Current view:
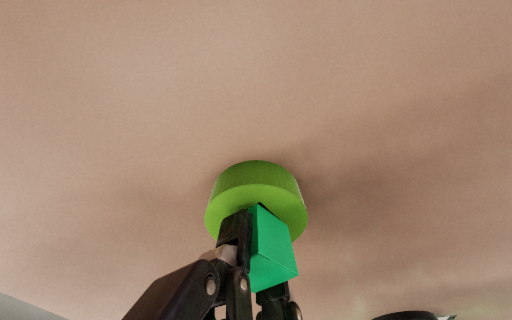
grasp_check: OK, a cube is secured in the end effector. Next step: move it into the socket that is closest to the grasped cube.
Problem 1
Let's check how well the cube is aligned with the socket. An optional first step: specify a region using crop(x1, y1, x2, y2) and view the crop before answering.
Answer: crop(180, 190, 310, 320)
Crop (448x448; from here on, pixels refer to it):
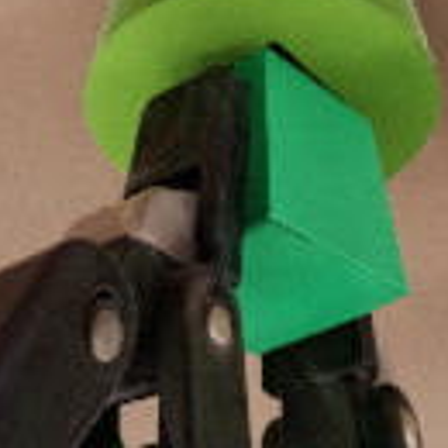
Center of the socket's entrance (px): (262, 118)
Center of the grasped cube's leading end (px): (262, 123)
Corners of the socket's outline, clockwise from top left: (151, 111), (275, 39), (370, 125), (252, 183)
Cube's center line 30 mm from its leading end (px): (267, 265)
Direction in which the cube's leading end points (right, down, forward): [-0.03, -0.51, 0.86]
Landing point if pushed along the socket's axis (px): (262, 114)

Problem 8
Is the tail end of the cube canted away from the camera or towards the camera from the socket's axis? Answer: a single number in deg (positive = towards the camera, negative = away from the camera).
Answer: 1

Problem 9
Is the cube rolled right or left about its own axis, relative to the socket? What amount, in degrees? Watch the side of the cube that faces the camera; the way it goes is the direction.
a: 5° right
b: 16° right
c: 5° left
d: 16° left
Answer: c

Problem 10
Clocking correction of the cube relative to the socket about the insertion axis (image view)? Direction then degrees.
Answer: CW 5 deg

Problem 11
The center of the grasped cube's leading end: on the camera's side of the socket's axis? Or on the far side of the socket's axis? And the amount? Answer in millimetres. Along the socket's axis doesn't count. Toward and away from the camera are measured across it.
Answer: Camera's side, 2 mm

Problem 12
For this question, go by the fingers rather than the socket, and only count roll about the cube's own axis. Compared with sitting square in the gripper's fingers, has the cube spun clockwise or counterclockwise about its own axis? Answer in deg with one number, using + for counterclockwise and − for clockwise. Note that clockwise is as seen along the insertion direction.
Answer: 7
